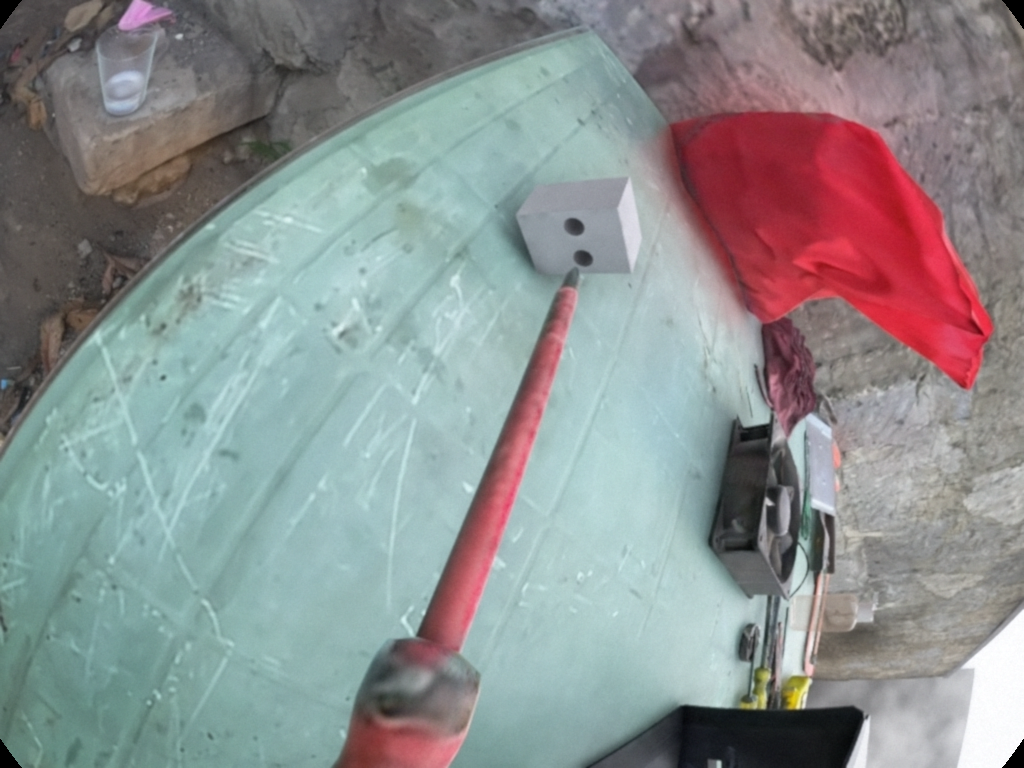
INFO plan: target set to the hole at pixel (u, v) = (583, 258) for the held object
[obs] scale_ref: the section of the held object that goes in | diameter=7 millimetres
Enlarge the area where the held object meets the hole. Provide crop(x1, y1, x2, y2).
crop(500, 190, 630, 320)
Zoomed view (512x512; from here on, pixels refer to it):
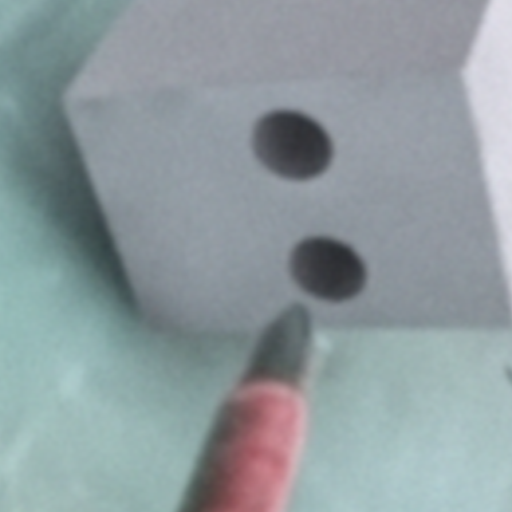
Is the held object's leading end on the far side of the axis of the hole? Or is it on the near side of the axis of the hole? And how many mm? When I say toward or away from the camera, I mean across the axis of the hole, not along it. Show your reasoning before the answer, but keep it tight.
Leading end at (295, 315), hole at (327, 269)
Gap along the axis ≈ 18.6 mm
Pushed straight in, it lands at (340, 214)
Its miss has a component of 55.8 px to the near side
Scale that way ≈ 6.89 px/mm
Offset = 55.8 / 6.89 = 8.1 mm
Answer: Near side, 8.1 mm
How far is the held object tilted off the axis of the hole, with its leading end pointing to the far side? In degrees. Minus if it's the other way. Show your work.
If it were straight, the held object would be seen about 41° from end-on
It's seen about 27° from end-on
Its back end leans 41 - 27 = 14° to the near side, so its leading end points to the far side
Answer: +14
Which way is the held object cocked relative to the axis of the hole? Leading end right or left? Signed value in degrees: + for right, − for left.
-2
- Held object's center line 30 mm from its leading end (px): (244, 462)
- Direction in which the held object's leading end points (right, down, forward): [0.27, -0.65, 0.72]
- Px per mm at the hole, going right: 8.9
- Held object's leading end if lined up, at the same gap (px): (283, 372)
